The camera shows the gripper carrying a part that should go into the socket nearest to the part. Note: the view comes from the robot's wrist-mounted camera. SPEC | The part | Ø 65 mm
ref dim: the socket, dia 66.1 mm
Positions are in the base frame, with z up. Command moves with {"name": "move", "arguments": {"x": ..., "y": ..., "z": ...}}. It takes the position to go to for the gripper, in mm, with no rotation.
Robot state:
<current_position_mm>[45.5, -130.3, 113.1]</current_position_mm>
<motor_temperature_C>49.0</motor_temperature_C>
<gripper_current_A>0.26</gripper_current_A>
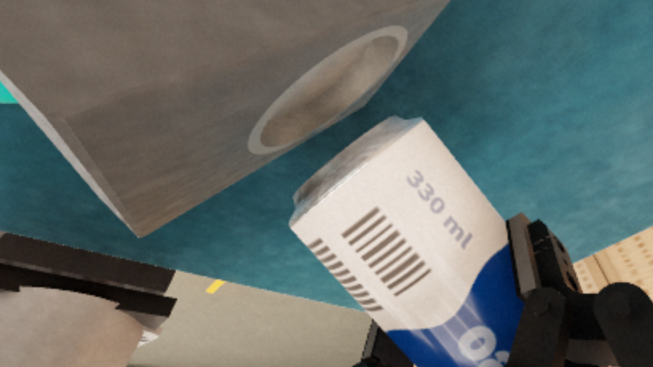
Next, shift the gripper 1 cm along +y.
{"name": "move", "arguments": {"x": 45.5, "y": -120.3, "z": 113.1}}
